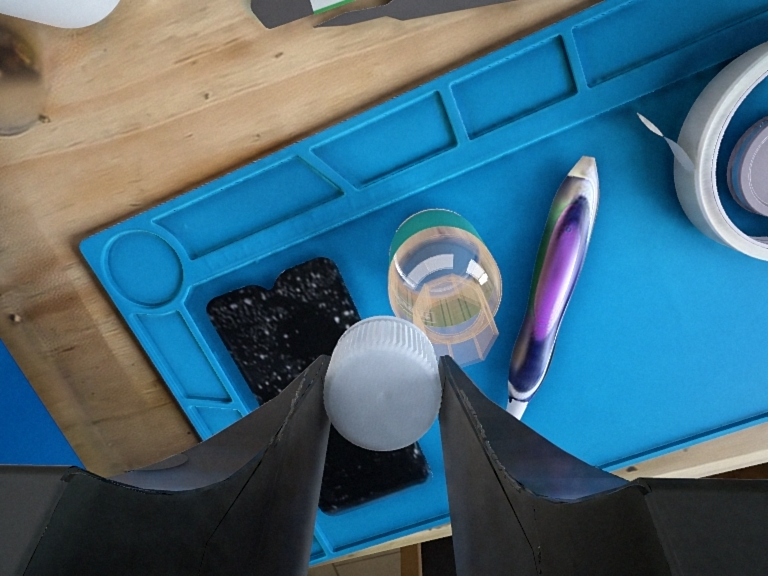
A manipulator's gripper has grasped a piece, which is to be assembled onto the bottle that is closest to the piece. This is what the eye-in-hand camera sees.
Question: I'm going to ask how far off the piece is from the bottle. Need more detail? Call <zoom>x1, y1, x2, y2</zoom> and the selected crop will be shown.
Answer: <zoom>220, 150, 630, 560</zoom>
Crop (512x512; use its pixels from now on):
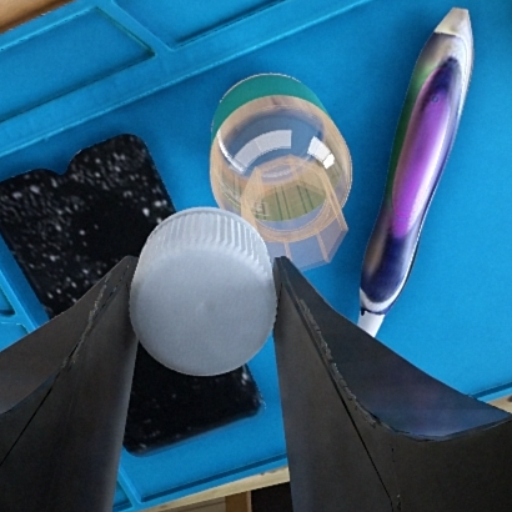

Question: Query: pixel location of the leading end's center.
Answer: [205, 269]

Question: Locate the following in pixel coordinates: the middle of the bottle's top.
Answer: [295, 228]

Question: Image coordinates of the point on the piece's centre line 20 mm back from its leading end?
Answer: [202, 305]

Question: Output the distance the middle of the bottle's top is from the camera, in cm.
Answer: 16.1 cm

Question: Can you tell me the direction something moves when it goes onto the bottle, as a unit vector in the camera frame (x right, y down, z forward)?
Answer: [0.02, -0.34, 0.94]

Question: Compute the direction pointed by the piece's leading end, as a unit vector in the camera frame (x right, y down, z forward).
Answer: [0.03, -0.23, 0.97]

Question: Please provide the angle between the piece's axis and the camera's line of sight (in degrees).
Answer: 22.1°

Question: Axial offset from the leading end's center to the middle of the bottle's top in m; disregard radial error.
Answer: 0.010 m

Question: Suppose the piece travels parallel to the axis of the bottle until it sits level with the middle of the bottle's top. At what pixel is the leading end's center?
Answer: [206, 250]

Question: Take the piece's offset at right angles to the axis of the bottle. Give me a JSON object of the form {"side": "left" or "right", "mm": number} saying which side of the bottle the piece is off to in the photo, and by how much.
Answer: {"side": "left", "mm": 23}

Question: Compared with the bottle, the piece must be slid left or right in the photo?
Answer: Right

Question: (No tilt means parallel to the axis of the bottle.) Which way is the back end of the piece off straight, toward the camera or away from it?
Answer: Toward the camera, by 6.4°.

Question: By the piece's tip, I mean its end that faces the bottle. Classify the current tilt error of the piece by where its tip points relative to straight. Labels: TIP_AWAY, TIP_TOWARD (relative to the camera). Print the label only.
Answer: TIP_AWAY

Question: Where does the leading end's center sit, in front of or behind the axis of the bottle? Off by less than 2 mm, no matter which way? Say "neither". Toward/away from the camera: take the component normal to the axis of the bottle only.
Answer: behind

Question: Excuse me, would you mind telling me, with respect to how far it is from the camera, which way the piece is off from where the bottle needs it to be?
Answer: Too far from the camera

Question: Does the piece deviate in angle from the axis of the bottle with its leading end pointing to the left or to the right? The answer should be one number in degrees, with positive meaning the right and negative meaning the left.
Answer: -0.6
